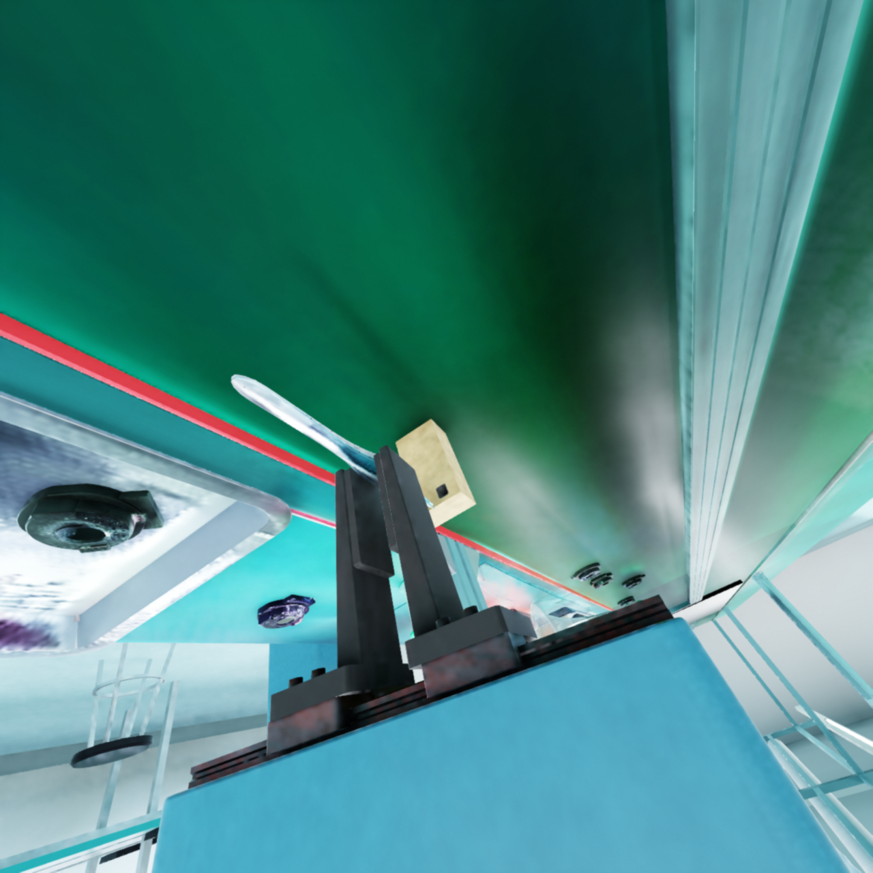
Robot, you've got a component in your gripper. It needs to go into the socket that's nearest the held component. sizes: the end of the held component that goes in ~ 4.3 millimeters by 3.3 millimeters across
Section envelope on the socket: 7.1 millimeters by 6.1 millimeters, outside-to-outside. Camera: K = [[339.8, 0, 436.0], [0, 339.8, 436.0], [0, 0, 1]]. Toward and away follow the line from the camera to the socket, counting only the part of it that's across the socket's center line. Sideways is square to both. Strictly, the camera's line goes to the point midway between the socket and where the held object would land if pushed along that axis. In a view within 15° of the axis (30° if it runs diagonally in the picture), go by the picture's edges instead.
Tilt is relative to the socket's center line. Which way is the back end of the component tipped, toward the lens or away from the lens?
Toward the lens

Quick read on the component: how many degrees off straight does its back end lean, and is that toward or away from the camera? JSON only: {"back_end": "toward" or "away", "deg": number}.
{"back_end": "toward", "deg": 6.0}

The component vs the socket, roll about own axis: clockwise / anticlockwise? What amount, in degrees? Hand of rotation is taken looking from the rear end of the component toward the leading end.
Can't tell exactly from this view: probably between 13.0° clockwise and 27.0° anticlockwise. I'd look again from closer, or from another side.

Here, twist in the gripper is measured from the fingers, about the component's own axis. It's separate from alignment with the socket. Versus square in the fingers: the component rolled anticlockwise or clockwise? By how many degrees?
Hard to tell from this view: somewhere between 31.0° clockwise and 8.0° anticlockwise. A closer look or another angle would help.

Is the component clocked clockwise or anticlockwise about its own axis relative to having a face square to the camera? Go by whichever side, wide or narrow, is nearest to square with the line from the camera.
clockwise
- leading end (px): [433, 506]
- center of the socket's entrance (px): [442, 491]
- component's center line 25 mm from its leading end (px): [412, 492]
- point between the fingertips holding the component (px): [376, 472]
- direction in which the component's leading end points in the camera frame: [0.42, 0.44, 0.80]
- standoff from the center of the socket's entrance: 1.7 mm
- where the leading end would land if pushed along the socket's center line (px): [434, 507]
